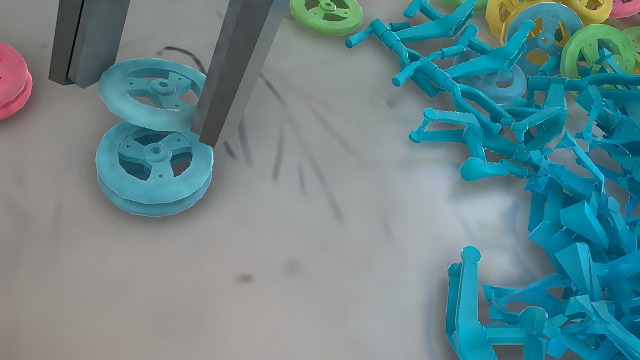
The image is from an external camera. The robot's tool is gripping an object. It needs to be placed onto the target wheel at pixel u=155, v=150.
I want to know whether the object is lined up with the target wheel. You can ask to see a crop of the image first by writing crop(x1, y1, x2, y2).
crop(60, 20, 270, 230)
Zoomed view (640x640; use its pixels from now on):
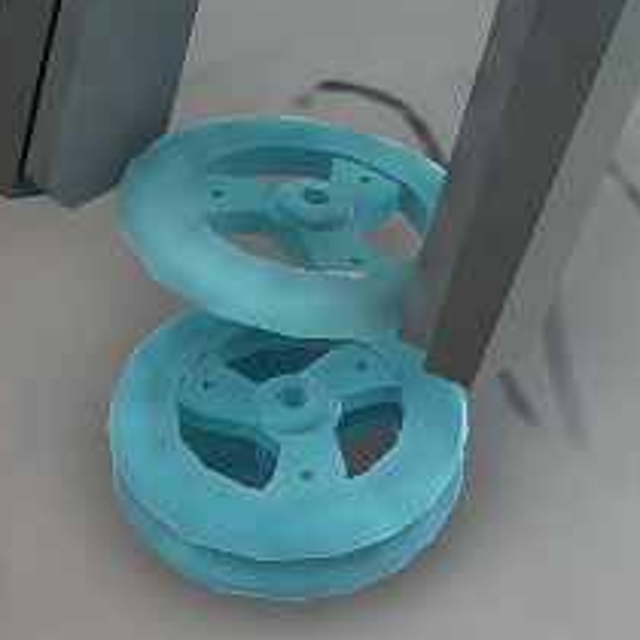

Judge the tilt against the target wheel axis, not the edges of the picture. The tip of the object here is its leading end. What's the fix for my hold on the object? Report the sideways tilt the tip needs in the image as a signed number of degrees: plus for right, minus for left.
8°

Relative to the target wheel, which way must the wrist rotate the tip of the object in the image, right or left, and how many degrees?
Right, 8 degrees

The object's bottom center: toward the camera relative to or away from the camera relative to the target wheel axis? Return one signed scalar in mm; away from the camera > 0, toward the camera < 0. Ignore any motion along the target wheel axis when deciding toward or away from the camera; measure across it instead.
7

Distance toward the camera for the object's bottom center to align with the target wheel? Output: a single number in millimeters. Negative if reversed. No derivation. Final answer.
7

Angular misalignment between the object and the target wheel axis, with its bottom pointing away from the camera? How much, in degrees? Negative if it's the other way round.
-11

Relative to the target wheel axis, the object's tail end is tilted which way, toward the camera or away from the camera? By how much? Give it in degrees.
away, 11°

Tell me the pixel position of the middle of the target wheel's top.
(292, 397)

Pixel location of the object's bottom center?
(308, 246)

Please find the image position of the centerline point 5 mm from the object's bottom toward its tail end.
(315, 196)

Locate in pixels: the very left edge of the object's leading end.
(119, 225)

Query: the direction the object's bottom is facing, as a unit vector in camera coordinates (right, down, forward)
[-0.29, 0.75, 0.59]

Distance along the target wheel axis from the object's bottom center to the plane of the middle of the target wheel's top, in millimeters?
11 mm

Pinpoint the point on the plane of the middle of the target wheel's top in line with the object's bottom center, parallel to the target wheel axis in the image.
(312, 335)
